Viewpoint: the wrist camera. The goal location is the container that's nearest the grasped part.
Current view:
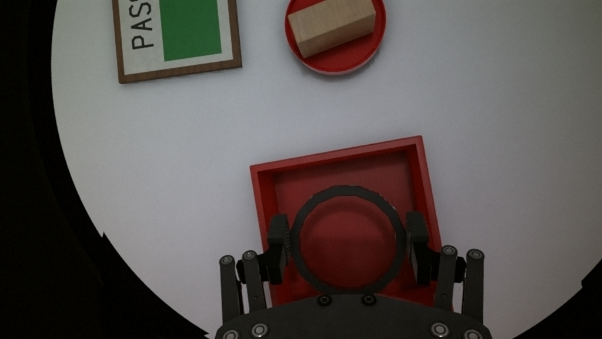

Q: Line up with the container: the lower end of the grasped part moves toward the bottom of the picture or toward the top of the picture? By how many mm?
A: up, 0.3 mm
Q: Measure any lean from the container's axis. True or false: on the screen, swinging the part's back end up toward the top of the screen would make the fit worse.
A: False
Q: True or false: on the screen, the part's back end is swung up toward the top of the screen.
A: False
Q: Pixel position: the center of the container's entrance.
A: (348, 237)
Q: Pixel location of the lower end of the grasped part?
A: (347, 240)
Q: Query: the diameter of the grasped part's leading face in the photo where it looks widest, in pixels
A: 116 px
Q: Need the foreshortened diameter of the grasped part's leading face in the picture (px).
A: 110 px
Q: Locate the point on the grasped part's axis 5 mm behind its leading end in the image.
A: (347, 243)
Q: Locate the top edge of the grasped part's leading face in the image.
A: (346, 183)
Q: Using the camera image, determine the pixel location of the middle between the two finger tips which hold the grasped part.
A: (346, 224)
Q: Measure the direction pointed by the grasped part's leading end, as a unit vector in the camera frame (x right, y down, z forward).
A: [0.12, -0.08, 0.99]
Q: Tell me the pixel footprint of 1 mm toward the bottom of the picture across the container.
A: 1.9
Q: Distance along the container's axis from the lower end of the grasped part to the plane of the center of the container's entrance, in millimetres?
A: Unclear from nearly end-on: probably 0 to 15 mm. A look from the side would settle it.
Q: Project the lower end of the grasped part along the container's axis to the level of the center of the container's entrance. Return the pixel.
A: (347, 238)
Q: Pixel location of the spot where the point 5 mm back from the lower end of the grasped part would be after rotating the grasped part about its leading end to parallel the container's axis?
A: (346, 242)
